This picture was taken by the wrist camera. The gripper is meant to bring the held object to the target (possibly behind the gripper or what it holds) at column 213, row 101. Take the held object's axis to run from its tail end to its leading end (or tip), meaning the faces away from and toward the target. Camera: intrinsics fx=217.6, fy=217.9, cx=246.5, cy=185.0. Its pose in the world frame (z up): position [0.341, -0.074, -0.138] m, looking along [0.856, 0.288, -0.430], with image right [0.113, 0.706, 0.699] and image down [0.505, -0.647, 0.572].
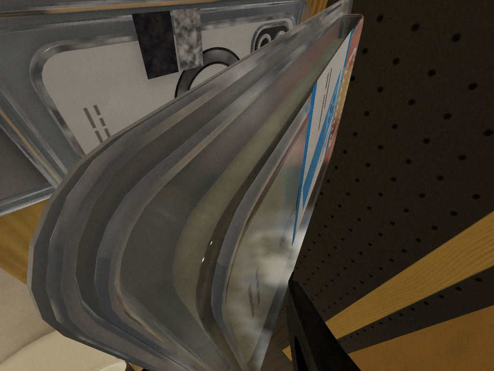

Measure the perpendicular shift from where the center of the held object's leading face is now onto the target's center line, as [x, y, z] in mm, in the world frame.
[-2.4, -8.8, 0.0]
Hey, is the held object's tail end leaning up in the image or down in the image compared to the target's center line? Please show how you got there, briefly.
Leading end at [300, 143]
10 mm back along its center line: [319, 146]
If it were straight, that would be at [316, 153]
The difference has a component of 7.2 px up in the image
At about 2.08 px/mm, that's 7.2 / 2.08 = 3.5 mm
Its tail end leans asin(3.5 / 10) = 20° that way, so its leading end points down in the image
=> Up
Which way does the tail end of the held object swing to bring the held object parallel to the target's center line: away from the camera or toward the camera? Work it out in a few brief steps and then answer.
Leading end at [300, 143]
10 mm back along its center line: [319, 146]
If it were straight, that would be at [316, 153]
The difference has a component of 0.8 px away from the camera
At about 0.56 px/mm, that's 0.8 / 0.56 = 1.4 mm
Its tail end leans asin(1.4 / 10) = 8° that way, so its leading end points toward the camera
=> Toward
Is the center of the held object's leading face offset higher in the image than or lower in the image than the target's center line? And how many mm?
Higher, 5.8 mm
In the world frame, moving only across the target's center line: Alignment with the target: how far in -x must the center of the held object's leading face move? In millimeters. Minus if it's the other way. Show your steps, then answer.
Move down in the image ≈ 5.8 mm, along [0.58, -0.82, 0.00]
Move away from the camera ≈ -7.0 mm, along [0.82, 0.58, 0.00]
x: 5.8 × 0.58 + -7.0 × 0.82 = -2.4 mm
=> +2.4
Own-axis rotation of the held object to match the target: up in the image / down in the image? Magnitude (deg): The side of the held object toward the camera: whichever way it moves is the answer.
Up, 1 degree
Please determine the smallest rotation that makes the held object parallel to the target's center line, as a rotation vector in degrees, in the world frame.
[22, 5, 0]
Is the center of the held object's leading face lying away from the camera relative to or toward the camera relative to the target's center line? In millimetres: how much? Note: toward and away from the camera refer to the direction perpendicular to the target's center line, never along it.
Away, 7.0 mm
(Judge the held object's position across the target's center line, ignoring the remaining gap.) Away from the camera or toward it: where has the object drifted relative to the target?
Away from it
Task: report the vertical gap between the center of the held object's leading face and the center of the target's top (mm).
60.3 mm
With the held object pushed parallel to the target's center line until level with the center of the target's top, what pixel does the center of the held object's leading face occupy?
[224, 97]
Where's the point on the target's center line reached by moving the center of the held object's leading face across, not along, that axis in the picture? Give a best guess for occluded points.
[289, 150]
